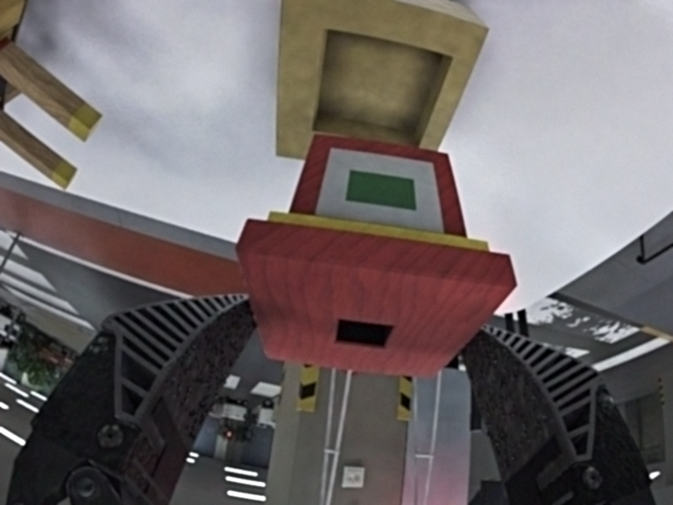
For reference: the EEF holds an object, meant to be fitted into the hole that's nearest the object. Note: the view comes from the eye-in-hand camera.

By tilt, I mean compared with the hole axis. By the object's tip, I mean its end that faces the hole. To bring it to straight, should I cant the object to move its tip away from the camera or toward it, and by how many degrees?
Tip toward the camera, 6°

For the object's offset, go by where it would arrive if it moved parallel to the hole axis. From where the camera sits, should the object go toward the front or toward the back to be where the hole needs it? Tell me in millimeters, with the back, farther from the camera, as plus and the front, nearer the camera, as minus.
-29.5 mm

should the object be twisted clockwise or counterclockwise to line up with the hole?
clockwise
